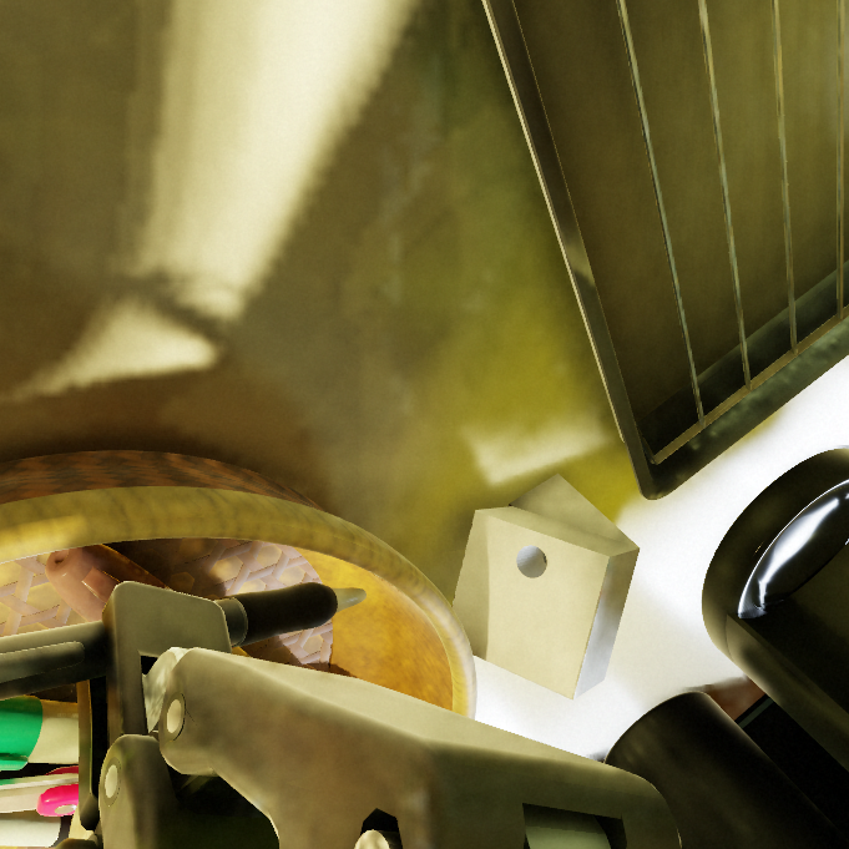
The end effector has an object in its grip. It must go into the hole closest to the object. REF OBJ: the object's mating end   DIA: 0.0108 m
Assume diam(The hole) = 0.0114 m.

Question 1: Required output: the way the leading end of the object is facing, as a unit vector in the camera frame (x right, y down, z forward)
[0.58, 0.02, 0.81]
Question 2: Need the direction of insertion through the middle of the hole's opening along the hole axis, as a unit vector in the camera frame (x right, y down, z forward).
[0.57, 0.01, 0.82]
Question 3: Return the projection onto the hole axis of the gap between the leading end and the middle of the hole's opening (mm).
93.0 mm
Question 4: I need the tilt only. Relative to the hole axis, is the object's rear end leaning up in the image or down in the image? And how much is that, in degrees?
up, 0.8°
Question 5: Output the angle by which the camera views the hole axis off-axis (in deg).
24.4°
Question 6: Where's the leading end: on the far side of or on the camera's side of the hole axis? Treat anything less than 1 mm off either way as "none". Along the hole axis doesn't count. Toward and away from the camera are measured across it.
far side
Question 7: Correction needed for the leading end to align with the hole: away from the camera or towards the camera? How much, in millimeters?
towards, 6.0 mm
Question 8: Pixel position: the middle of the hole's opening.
(531, 561)
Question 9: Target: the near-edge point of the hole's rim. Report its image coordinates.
(546, 558)
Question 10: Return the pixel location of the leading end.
(362, 594)
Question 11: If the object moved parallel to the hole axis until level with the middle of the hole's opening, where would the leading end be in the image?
(514, 559)
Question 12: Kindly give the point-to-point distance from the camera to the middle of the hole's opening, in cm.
29.1 cm
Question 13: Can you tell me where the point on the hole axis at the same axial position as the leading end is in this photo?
(382, 598)
